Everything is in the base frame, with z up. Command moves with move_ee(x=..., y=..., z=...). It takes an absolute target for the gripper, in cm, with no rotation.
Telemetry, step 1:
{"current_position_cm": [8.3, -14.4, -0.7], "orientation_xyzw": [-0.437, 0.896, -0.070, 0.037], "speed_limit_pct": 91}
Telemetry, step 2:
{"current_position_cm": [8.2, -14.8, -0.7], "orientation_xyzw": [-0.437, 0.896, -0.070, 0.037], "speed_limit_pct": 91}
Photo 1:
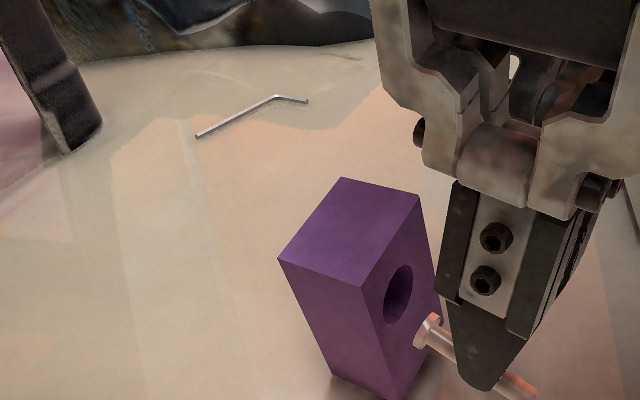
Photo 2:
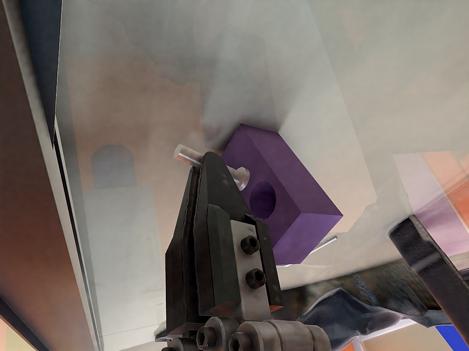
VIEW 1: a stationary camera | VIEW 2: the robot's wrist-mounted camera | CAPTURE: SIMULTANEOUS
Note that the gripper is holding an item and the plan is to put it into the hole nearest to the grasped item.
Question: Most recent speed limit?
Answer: 91%
